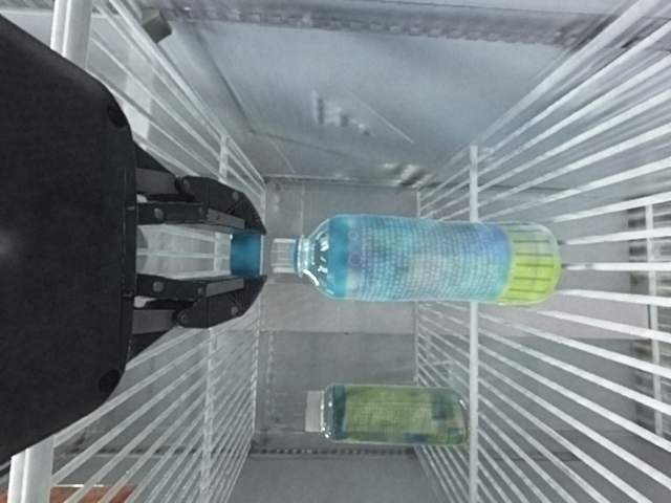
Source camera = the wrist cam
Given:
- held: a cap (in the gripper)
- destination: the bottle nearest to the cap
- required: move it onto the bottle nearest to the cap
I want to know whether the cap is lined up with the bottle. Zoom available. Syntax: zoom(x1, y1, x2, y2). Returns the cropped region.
zoom(210, 210, 320, 320)
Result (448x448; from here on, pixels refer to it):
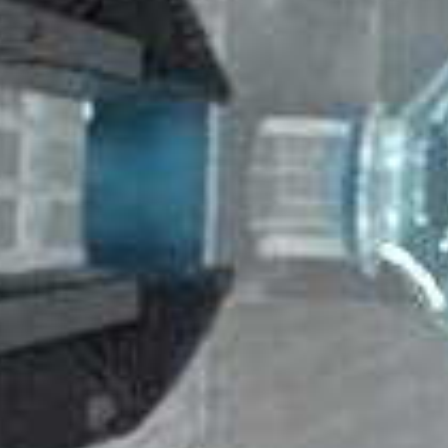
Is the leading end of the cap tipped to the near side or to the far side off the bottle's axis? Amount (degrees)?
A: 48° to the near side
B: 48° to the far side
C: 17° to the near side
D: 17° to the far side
D
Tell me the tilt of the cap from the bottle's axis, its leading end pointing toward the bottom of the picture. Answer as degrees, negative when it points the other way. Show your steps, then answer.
Leading end at [207, 184]
20 mm back along its center line: [89, 182]
If it were straight, that would be at [97, 180]
The difference has a component of 2.6 px toward the bottom of the picture
At about 5.53 px/mm, that's 2.6 / 5.53 = 0.5 mm
Its rear end leans asin(0.5 / 20) = 1° that way, so its leading end points toward the top of the picture
So: -1
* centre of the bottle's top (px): [264, 185]
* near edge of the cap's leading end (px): [209, 183]
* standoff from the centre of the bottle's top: 9.7 mm
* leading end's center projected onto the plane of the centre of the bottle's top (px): [260, 186]
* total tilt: 17°
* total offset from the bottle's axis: 3.1 mm
